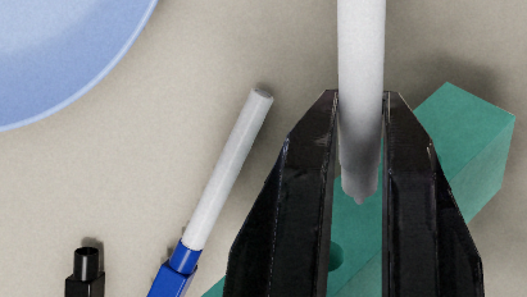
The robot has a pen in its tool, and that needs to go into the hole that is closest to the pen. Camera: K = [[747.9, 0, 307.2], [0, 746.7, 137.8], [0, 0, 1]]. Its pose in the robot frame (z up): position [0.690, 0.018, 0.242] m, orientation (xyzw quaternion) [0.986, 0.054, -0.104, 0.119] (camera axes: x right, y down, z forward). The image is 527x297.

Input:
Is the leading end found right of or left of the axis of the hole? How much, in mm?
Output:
8.5 mm right

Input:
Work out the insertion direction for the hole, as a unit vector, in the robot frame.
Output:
[0.00, -0.85, -0.53]

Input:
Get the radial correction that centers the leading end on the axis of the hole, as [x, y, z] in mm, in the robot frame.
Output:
[-8.4, -0.9, 1.5]

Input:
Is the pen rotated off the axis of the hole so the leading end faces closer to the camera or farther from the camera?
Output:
closer

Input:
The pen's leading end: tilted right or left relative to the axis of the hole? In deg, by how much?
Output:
0°

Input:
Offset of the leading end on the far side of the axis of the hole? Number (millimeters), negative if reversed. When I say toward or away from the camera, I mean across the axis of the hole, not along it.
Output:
-0.1
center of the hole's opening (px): (324, 256)
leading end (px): (359, 202)
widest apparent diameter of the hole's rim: 39 px
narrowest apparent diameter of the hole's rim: 32 px
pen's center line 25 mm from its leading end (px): (360, 120)
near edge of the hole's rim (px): (324, 272)
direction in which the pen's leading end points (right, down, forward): [0.04, 0.74, 0.67]

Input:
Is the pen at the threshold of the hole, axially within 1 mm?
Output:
no
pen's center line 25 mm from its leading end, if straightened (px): (359, 124)
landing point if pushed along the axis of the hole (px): (359, 255)
